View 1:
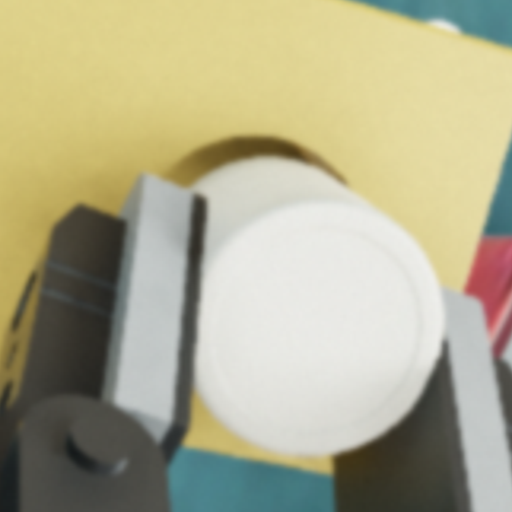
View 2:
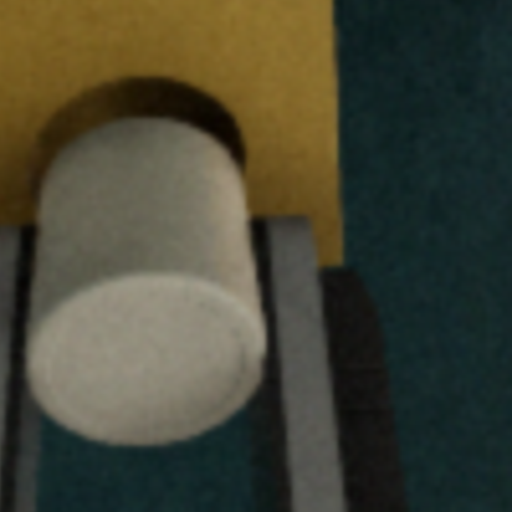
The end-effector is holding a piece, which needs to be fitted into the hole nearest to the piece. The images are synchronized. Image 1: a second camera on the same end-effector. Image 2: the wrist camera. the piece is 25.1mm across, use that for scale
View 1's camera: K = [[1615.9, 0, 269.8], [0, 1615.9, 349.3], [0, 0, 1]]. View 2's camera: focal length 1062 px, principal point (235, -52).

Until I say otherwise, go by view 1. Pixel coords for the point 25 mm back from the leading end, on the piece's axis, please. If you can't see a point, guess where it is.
(315, 330)

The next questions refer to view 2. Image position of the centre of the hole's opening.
(138, 168)

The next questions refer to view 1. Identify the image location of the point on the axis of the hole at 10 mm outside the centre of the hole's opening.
(273, 280)

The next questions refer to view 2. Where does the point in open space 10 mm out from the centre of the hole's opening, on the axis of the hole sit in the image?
(145, 219)

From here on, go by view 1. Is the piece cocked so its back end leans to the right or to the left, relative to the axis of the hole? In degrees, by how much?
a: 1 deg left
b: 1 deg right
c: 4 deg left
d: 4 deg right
c

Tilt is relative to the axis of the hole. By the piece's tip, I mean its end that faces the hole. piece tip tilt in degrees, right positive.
4

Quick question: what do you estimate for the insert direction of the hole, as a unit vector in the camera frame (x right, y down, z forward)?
[-0.27, -0.26, 0.93]

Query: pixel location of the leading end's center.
(264, 271)

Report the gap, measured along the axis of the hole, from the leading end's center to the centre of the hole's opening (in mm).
6 mm

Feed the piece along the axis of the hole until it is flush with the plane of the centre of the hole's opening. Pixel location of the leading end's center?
(249, 259)

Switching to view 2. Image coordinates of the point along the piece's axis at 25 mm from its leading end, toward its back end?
(146, 359)

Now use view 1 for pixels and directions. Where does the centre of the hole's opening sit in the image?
(249, 260)

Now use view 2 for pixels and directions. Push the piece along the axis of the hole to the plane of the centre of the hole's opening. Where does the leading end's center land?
(138, 167)

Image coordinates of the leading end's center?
(142, 198)
